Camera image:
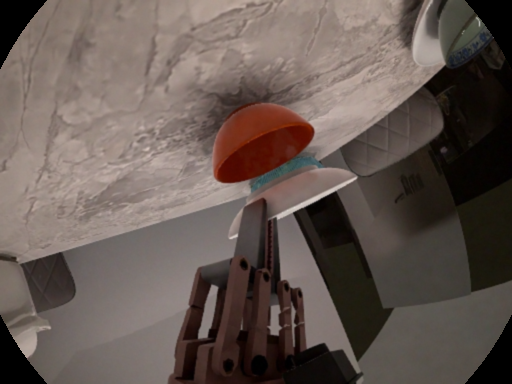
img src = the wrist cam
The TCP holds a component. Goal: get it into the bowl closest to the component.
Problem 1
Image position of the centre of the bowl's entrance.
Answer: (266, 157)

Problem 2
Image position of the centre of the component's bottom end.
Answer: (282, 184)

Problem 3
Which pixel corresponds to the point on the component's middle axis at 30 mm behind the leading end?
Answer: (293, 208)

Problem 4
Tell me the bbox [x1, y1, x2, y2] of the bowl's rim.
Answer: [217, 125, 312, 182]

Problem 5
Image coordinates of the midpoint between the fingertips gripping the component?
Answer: (259, 211)

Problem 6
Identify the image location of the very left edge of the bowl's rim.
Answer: (221, 181)

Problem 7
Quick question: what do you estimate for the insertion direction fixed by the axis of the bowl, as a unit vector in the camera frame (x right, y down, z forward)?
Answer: [-0.41, -0.89, 0.19]

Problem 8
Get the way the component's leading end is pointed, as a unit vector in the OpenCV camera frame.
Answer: [-0.41, -0.89, 0.19]

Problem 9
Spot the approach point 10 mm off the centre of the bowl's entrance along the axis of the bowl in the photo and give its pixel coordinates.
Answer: (270, 165)

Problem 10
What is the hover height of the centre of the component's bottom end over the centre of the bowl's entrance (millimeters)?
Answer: 29 mm

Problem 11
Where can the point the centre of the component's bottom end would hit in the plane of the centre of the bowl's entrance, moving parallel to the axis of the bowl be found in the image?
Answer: (270, 162)

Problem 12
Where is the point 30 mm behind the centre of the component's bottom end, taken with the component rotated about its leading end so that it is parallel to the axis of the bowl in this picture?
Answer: (293, 208)

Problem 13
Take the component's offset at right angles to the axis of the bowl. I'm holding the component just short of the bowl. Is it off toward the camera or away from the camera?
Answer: It's off away from the camera.

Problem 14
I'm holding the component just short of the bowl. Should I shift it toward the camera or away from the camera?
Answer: I should shift it toward the camera.
